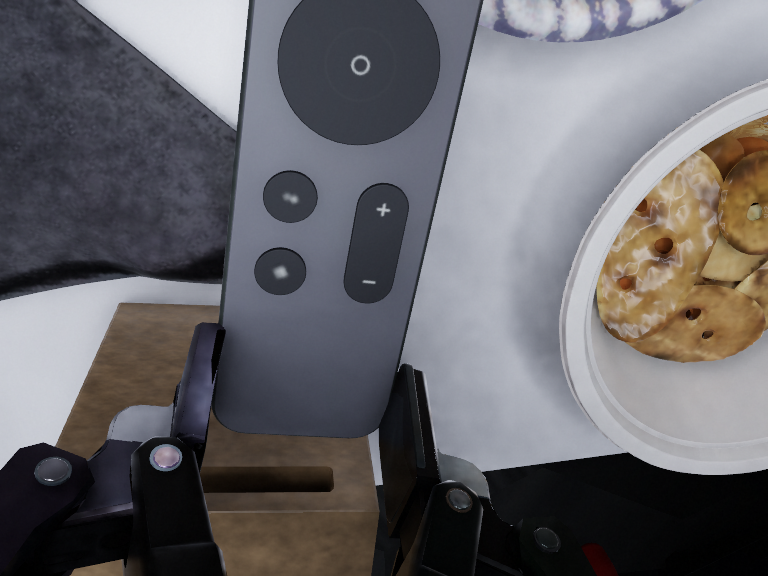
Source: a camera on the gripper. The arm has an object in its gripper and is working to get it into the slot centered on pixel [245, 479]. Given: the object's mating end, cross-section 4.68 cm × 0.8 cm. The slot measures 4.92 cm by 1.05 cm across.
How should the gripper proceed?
Swing the object's tail end 5° to the left, pivoting on its leading end. Move the object 0.0131 m to the left. Then slide it straight in.

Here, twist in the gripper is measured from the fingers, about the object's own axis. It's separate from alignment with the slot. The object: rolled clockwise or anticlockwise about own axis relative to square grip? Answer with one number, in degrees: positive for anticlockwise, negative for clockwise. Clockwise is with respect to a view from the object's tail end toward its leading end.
2
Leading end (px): (295, 429)
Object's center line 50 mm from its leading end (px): (322, 265)
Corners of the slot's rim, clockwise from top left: (157, 466), (332, 466), (334, 492), (150, 493)
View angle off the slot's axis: 48°
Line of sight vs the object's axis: 52°
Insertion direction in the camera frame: [-0.10, 0.89, 0.45]
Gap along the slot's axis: 0.0171 m
